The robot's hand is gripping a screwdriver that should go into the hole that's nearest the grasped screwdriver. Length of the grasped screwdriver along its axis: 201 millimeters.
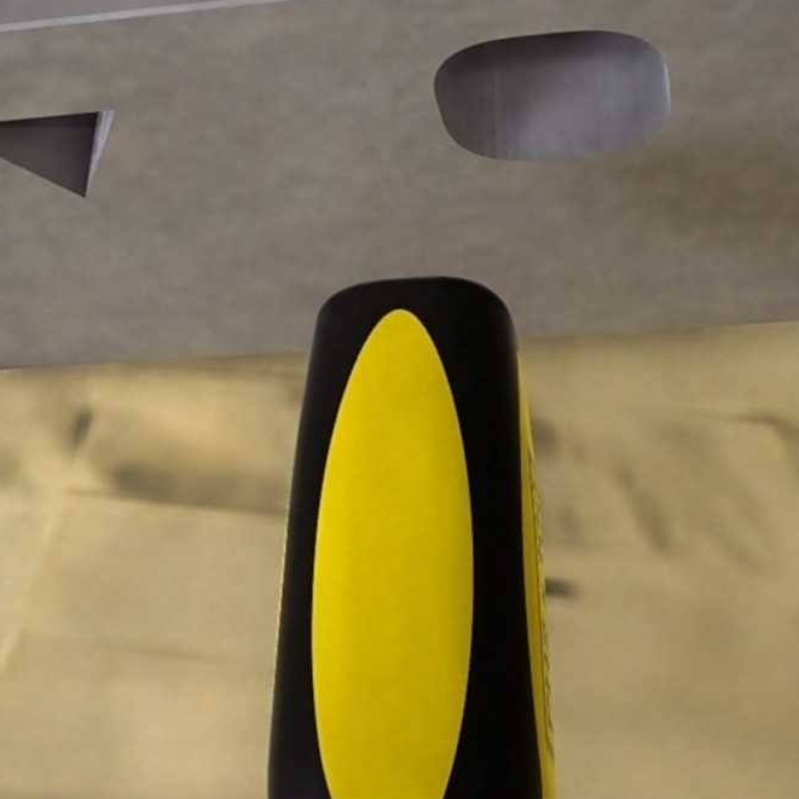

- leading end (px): [418, 309]
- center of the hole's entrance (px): [552, 100]
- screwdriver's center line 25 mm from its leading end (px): [416, 517]
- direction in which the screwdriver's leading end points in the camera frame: [0.04, -0.79, 0.61]
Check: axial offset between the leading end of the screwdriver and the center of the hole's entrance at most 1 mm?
no
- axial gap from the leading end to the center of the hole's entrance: 25.7 mm
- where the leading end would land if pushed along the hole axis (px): [419, 123]
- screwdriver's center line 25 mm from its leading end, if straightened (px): [417, 523]
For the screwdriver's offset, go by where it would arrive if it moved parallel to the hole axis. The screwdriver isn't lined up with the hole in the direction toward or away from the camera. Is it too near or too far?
Too far
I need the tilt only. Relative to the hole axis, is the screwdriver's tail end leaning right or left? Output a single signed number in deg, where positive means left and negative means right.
+0.1
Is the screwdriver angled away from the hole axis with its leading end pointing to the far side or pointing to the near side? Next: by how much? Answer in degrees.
4.3° to the far side
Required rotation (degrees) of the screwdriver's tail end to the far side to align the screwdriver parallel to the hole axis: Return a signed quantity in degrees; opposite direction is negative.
+4.3
